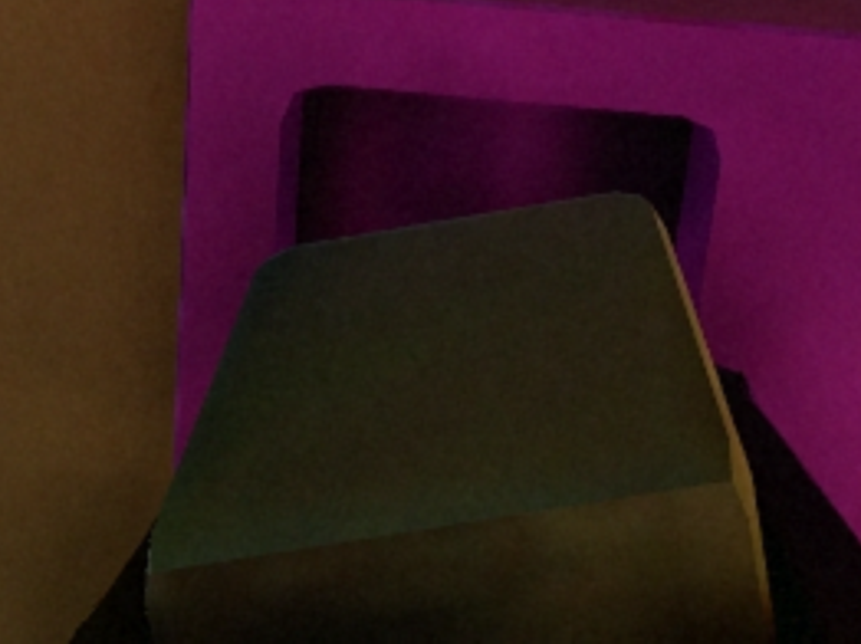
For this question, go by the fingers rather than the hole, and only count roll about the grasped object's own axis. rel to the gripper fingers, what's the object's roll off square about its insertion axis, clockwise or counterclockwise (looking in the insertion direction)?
counterclockwise
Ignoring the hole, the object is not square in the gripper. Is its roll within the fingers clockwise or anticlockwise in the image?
Anticlockwise
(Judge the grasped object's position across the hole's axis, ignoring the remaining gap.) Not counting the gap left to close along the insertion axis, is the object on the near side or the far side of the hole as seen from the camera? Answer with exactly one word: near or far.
far
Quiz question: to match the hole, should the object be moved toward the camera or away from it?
Toward it
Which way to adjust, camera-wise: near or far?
Near.
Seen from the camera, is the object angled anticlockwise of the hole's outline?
Yes
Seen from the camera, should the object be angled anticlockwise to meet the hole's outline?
No
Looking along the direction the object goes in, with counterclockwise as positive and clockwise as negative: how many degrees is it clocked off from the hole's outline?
16°
